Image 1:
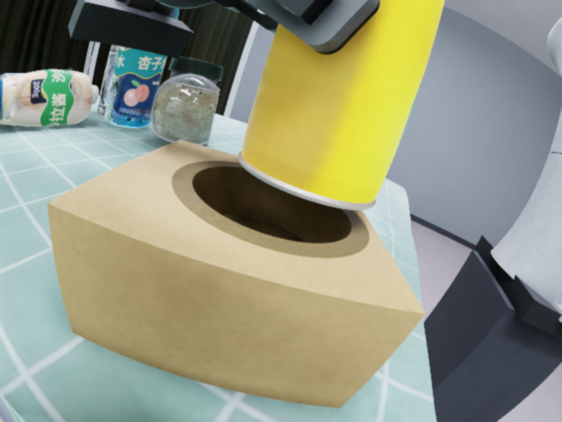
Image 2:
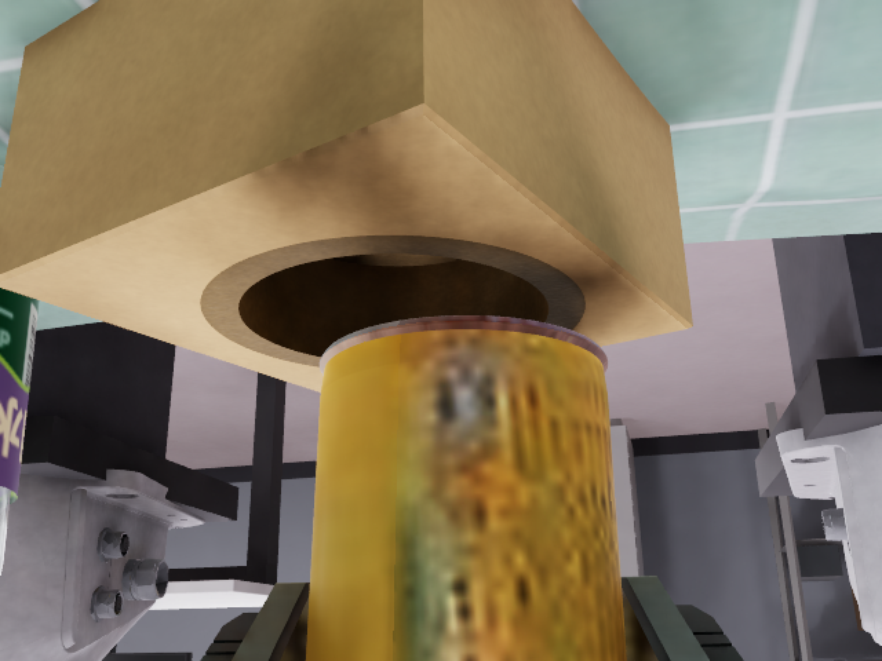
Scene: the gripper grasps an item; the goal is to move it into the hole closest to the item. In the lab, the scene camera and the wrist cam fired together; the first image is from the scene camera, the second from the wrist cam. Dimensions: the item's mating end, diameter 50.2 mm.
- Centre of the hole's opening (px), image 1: [274, 196]
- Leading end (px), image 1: [307, 176]
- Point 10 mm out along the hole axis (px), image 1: [284, 168]
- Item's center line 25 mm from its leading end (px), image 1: [331, 108]
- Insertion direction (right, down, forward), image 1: [-0.30, 0.88, 0.37]
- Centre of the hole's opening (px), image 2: [395, 317]
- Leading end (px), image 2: [463, 364]
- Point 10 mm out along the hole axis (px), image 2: [394, 372]
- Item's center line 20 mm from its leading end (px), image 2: [464, 477]
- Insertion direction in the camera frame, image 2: [-0.01, -0.94, 0.34]
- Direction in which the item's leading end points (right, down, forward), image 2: [0.00, -0.94, 0.34]
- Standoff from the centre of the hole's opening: 7.8 mm
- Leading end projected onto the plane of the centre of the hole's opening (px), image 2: [462, 323]
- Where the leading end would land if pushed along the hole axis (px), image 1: [300, 196]

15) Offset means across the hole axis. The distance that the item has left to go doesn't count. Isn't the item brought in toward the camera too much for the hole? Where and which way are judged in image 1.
No

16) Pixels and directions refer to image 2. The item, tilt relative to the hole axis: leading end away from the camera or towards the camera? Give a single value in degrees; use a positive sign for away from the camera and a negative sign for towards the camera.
0
